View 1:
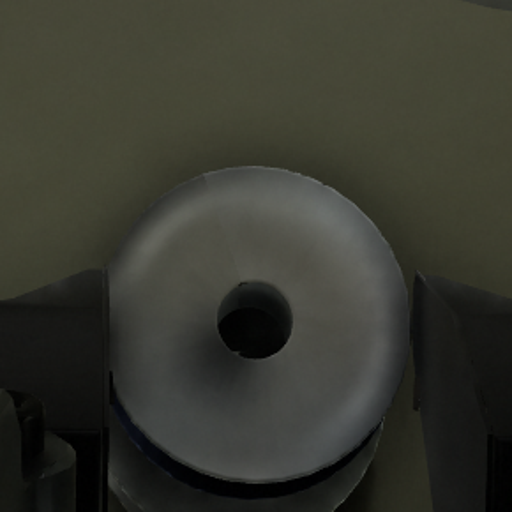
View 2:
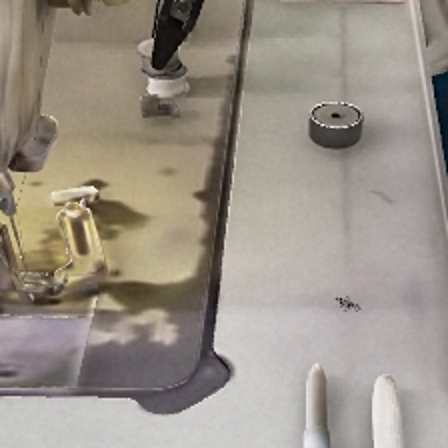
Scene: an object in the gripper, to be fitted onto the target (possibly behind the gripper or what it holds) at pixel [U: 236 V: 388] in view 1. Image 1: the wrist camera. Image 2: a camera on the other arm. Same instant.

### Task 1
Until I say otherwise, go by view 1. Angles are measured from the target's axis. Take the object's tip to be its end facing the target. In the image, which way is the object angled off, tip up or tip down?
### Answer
Tip down

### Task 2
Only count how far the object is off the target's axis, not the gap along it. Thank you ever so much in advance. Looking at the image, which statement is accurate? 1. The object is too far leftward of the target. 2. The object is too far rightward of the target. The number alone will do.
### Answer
2

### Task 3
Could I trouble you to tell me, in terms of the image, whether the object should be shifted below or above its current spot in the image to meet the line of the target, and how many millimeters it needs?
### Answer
Below, 3.3 mm

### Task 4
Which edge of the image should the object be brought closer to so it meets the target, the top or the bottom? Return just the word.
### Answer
bottom

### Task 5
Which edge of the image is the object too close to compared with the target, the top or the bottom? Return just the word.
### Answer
top
